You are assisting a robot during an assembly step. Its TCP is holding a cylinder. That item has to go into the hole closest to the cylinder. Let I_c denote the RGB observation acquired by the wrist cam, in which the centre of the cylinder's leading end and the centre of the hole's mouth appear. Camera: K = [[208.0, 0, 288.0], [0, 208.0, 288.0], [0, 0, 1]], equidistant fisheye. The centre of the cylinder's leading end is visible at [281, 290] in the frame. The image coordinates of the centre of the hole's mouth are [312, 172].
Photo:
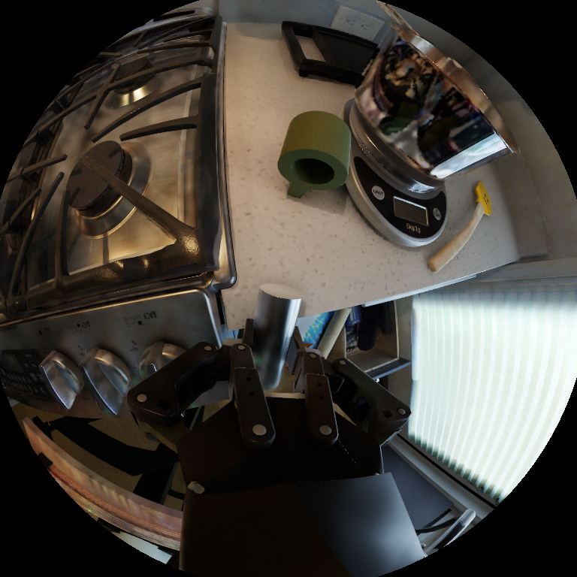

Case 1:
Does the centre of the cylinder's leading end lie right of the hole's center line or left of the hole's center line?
left
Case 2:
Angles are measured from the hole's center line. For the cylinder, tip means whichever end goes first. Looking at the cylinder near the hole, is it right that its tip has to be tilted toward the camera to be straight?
No
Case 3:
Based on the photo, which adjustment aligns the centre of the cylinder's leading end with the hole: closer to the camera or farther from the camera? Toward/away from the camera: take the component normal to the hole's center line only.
closer
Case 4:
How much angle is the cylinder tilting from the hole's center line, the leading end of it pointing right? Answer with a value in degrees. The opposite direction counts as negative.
2
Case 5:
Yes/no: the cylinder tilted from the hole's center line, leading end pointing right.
yes
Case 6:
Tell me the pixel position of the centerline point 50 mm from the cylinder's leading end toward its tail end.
[268, 350]
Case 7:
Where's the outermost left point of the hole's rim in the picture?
[290, 168]
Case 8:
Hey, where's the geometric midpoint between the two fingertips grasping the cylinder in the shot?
[270, 332]
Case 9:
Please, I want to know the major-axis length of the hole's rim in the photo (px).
45 px
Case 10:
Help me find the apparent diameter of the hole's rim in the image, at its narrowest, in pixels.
25 px
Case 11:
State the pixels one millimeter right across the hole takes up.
1.4
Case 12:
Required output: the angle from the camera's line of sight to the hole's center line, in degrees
54°
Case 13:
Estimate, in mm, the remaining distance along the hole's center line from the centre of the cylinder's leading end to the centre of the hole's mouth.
88 mm
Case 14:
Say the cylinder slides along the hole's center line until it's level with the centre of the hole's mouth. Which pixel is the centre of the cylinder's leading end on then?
[303, 181]
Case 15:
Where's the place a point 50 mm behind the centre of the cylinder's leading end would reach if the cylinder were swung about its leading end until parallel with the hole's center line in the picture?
[268, 359]
